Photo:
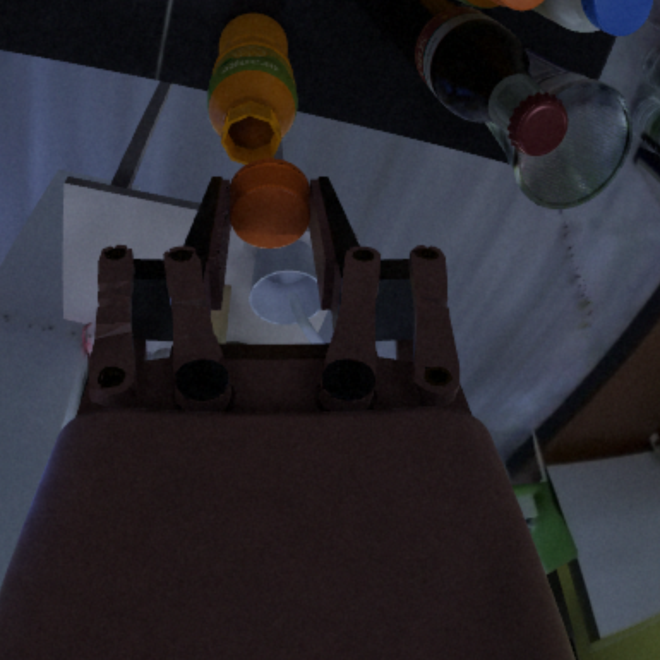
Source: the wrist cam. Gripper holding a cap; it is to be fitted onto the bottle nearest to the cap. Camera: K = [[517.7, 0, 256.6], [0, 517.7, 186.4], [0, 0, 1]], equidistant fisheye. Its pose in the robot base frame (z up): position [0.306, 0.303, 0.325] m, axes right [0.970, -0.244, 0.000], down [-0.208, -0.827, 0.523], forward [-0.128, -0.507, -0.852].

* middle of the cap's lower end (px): (269, 192)
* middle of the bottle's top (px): (251, 140)
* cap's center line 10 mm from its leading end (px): (270, 208)
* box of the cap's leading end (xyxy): [229, 158, 309, 224]
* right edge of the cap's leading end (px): (310, 192)
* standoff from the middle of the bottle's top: 0.0321 m
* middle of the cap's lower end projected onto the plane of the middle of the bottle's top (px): (268, 154)
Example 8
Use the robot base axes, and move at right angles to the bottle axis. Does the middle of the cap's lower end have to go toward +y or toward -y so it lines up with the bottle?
+y
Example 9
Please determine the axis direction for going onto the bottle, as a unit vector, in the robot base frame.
[0.00, 0.00, -1.00]
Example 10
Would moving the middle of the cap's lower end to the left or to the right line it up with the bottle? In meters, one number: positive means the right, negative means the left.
-0.0075
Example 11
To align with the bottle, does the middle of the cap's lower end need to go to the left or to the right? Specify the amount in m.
left, 0.0075 m
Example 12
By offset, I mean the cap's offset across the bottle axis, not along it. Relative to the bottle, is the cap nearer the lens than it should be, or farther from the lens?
Farther
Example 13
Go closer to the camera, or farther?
Closer.
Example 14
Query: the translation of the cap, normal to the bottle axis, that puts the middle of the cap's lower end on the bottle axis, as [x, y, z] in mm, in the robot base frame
[-5.7, 8.6, 0.0]
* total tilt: 3 degrees
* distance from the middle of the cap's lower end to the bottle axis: 0.0103 m
